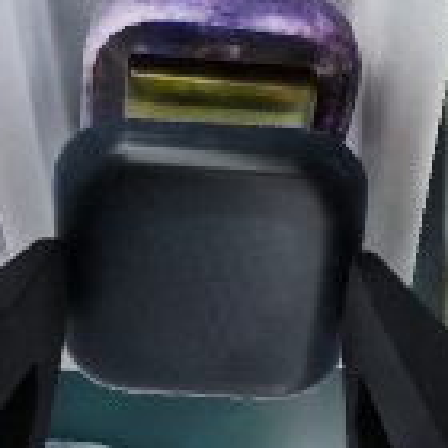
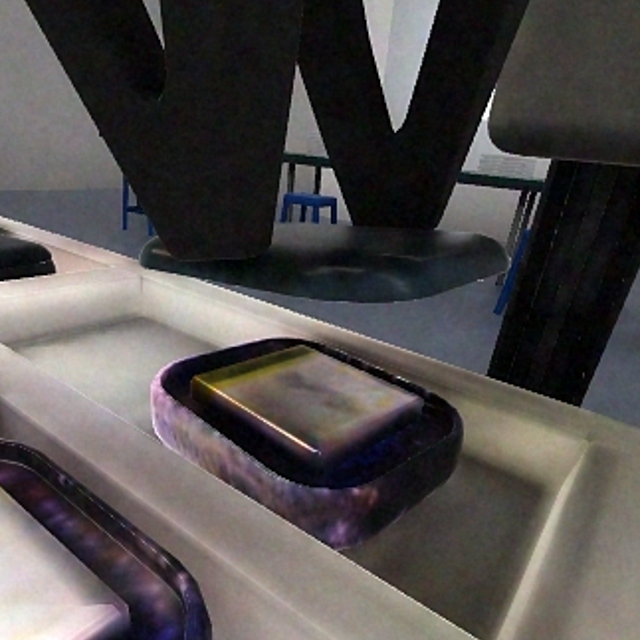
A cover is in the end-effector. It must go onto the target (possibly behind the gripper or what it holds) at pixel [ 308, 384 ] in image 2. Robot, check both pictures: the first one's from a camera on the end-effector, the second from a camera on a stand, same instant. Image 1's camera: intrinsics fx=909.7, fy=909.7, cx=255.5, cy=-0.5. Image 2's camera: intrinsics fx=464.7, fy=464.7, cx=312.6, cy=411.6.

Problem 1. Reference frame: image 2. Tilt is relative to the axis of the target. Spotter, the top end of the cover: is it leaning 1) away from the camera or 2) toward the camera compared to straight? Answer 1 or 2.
1
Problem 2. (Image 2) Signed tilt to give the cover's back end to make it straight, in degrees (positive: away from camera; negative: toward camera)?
-4°
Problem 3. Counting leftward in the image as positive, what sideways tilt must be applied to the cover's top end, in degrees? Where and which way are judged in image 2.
-5°
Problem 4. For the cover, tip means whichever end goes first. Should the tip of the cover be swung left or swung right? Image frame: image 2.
It should be swung left.
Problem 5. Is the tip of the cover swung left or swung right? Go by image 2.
It's swung right.
